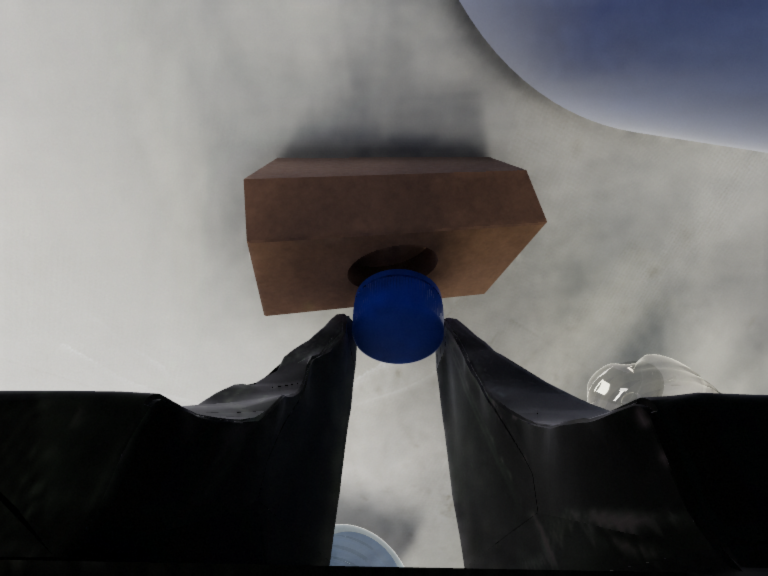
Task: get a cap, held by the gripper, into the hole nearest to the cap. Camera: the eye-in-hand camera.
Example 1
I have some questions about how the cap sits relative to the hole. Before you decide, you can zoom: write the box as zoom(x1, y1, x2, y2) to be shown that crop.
zoom(280, 210, 440, 370)
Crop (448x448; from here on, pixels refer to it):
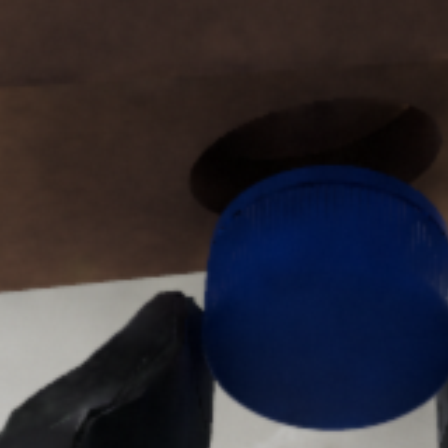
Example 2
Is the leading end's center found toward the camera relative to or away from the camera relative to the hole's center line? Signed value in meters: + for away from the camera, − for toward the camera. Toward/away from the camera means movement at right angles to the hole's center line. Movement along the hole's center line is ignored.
0.0071
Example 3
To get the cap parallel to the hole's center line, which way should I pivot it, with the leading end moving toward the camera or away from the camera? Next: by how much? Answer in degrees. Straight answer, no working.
24 degrees toward
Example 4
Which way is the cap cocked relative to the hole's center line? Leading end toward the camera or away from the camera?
away
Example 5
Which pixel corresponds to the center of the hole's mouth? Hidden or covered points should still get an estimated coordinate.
[316, 166]
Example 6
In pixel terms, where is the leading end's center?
[330, 257]
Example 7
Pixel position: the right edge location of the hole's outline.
[442, 139]
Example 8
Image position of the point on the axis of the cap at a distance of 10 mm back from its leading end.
[331, 319]
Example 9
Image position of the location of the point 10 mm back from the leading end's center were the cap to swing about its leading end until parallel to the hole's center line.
[347, 335]
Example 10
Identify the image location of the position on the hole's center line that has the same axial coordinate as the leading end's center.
[330, 234]
